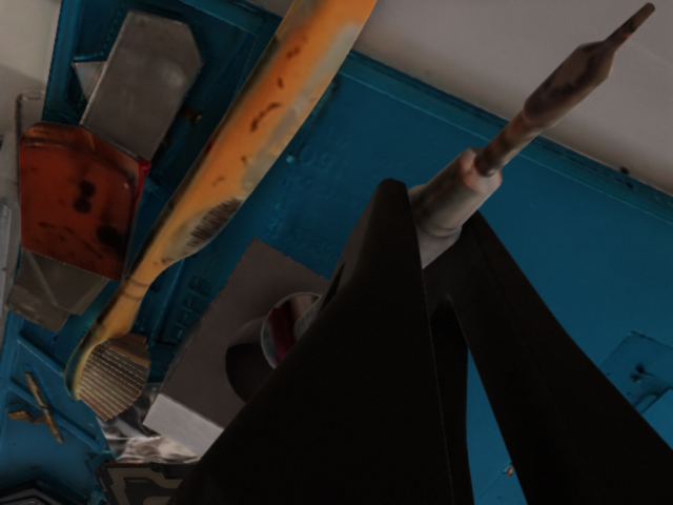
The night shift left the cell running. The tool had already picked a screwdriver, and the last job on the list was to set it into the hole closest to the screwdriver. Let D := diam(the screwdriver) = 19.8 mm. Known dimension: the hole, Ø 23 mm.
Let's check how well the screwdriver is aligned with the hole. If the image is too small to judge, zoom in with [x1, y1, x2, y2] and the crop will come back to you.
[170, 200, 430, 460]
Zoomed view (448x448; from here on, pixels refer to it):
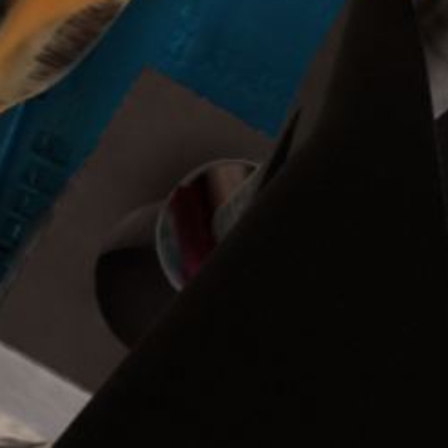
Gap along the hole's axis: 5.0 mm
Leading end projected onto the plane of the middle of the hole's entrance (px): (217, 250)
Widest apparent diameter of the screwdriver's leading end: 147 px
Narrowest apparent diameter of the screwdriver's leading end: 138 px
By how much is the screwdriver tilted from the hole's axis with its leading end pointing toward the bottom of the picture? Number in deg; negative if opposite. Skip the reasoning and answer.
1
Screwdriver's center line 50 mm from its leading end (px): (348, 125)
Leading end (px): (226, 242)
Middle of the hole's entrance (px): (178, 281)
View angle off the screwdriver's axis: 20 degrees
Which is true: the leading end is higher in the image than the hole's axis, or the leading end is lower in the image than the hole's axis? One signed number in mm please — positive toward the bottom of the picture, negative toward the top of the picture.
-4.7
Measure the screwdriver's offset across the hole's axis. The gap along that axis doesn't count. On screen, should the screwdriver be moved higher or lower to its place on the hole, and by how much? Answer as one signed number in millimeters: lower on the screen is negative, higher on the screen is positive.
-4.7 mm
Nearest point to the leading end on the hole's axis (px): (186, 274)
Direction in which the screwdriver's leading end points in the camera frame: [-0.29, 0.34, 0.89]
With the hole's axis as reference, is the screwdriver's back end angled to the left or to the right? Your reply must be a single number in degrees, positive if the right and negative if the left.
0
